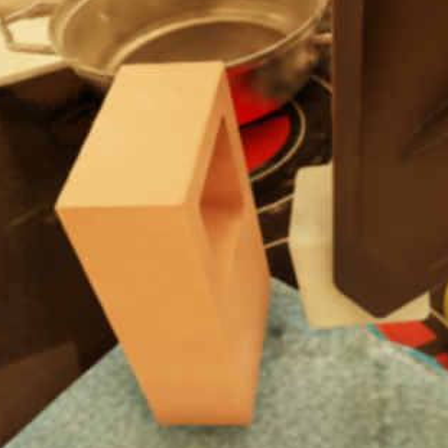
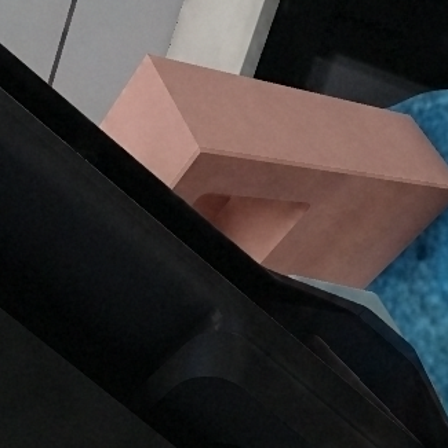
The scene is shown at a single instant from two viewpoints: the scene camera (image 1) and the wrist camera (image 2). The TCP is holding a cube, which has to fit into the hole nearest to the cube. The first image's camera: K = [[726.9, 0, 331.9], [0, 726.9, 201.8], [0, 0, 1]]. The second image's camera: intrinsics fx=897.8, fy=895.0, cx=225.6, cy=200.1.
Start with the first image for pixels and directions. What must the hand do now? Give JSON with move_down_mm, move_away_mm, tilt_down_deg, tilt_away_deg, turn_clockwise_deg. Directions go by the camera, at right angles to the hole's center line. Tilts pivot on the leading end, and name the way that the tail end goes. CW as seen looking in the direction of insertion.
{"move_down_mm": -8.5, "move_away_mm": -5.6, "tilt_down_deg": 5, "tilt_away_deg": 1, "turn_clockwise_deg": -6}
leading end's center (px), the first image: (301, 247)
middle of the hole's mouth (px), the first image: (224, 204)
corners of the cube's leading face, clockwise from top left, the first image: (295, 165), (314, 249), (308, 332), (285, 244)
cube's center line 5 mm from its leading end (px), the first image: (326, 244)
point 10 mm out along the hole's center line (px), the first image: (275, 203)
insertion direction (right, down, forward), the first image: [-1.00, 0.02, 0.10]
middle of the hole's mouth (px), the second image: (217, 249)
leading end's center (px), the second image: (288, 325)
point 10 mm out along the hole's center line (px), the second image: (242, 296)
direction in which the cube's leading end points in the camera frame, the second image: [-0.37, -0.71, 0.60]
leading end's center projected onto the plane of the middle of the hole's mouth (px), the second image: (252, 259)
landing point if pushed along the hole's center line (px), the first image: (231, 248)
